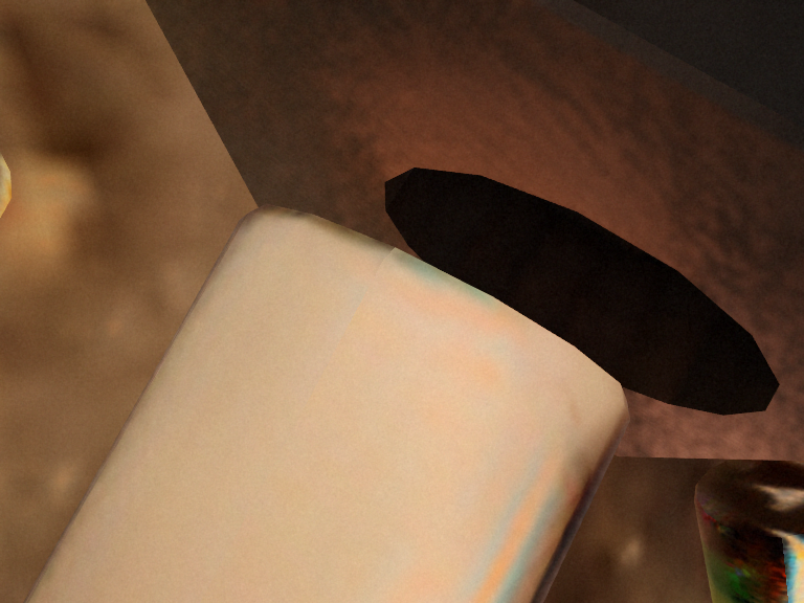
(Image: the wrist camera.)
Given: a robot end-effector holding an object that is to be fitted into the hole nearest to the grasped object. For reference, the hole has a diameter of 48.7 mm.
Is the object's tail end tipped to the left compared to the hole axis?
No
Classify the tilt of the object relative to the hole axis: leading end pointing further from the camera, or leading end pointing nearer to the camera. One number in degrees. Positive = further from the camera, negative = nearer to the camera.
-4
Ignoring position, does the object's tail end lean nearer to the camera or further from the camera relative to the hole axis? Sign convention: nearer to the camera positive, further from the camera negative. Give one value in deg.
-4
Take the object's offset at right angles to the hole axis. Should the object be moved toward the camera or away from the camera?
away from the camera
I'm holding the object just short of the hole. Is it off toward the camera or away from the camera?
It's off toward the camera.
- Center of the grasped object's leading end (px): (435, 309)
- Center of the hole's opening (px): (558, 302)
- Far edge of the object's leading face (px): (433, 333)
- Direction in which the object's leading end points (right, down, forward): [0.46, -0.88, 0.13]
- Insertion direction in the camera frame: [0.53, -0.83, 0.19]
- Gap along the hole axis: 10.3 mm
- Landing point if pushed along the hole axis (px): (485, 230)
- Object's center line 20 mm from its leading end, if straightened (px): (329, 476)
